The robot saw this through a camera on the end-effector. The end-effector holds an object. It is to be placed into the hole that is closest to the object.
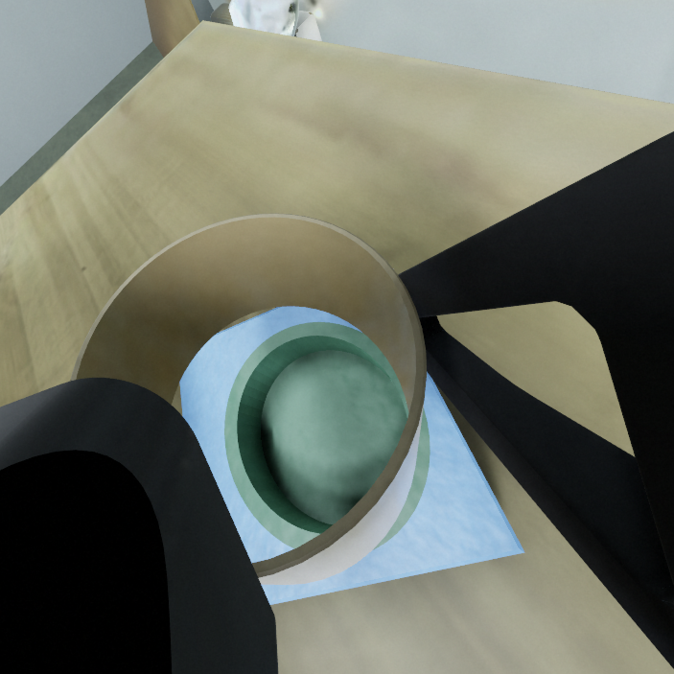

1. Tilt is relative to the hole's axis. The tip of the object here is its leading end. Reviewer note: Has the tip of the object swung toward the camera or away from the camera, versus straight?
The tip has swung 4° away from the camera.
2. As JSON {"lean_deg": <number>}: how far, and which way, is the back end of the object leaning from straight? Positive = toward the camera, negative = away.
{"lean_deg": 4}
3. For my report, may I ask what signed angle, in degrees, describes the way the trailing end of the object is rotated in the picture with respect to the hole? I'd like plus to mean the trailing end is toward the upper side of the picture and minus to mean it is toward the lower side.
+13°
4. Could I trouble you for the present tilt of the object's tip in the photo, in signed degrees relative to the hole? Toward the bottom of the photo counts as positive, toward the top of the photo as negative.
+13°
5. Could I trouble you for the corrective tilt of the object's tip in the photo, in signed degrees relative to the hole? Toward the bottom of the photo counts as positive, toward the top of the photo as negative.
-13°
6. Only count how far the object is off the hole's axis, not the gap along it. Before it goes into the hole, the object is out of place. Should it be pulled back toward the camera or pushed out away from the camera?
Pushed out
